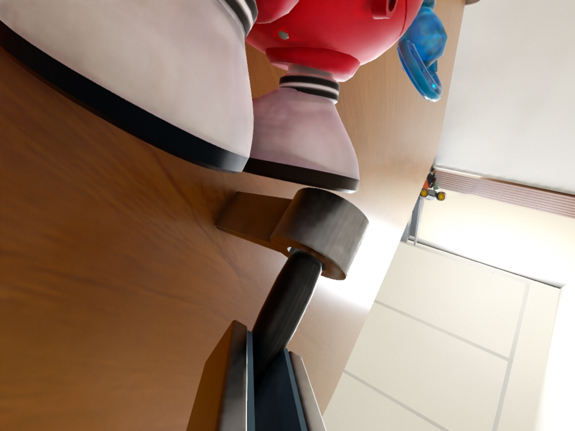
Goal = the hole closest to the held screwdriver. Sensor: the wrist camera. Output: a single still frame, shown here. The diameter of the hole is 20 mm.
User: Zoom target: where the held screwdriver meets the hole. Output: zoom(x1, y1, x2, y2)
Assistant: zoom(180, 180, 420, 420)
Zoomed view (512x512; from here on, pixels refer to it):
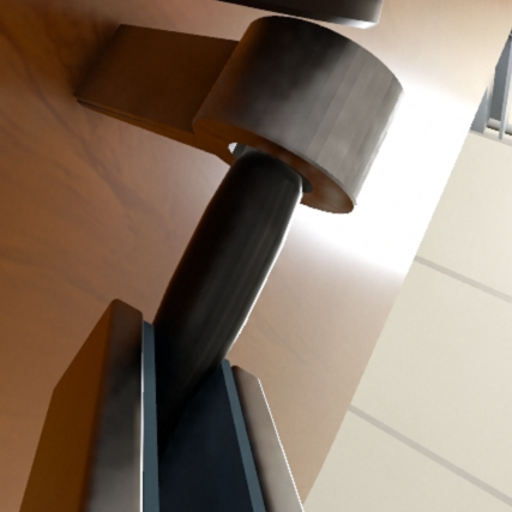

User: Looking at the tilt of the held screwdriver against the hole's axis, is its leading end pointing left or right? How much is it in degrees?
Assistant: Left, 2°

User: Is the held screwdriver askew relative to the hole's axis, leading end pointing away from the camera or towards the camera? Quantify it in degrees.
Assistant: Towards, 1°

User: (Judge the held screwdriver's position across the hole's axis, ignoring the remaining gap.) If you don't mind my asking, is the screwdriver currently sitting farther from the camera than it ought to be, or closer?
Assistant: closer

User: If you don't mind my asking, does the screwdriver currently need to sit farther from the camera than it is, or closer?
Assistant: farther
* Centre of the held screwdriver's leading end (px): (276, 161)
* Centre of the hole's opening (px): (270, 168)
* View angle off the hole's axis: 76°
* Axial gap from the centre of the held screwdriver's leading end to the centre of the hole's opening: 0.15 cm
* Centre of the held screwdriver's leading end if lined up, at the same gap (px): (267, 174)
